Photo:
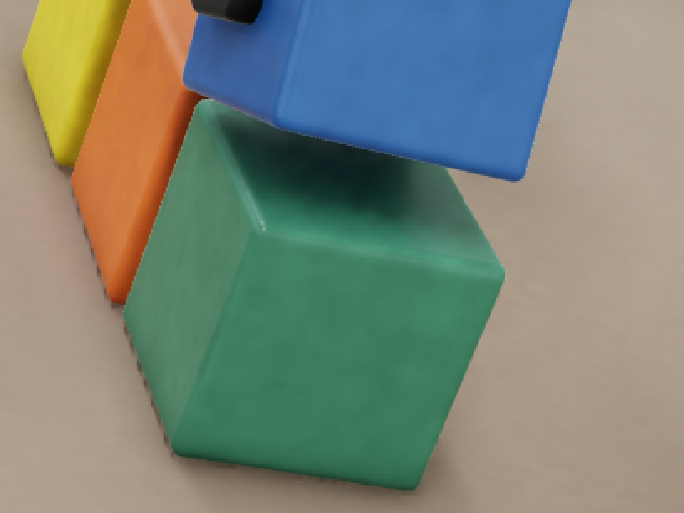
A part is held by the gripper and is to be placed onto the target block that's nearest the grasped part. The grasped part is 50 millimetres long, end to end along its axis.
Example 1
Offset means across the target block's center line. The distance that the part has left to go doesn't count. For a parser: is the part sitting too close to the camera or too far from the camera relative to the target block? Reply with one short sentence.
It is too close to the camera.
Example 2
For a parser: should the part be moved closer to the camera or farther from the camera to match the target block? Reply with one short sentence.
It should be moved farther from the camera.
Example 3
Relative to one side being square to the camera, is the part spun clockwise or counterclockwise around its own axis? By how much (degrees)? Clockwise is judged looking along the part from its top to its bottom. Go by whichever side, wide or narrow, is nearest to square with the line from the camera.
24° counterclockwise
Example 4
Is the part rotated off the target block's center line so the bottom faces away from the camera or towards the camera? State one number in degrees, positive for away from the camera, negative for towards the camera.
-19
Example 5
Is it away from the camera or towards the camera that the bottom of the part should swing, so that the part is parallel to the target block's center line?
Away
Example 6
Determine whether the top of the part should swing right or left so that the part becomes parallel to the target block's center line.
Right
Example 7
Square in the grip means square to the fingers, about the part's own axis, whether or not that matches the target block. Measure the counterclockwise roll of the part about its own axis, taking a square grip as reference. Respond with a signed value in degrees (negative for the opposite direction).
-1
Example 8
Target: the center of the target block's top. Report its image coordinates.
(352, 181)
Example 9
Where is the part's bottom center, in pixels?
(347, 135)
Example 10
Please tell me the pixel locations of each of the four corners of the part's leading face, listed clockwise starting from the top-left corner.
(177, 86), (413, 140), (526, 186), (273, 129)
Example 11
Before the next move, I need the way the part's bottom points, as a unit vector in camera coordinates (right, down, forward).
[-0.25, 0.96, 0.12]
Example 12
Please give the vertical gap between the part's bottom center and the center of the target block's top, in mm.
10
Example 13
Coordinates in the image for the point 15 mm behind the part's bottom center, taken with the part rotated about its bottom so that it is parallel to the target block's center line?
(375, 62)
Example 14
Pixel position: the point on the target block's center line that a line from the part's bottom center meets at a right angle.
(370, 133)
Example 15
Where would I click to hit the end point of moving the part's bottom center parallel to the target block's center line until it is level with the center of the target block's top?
(329, 183)
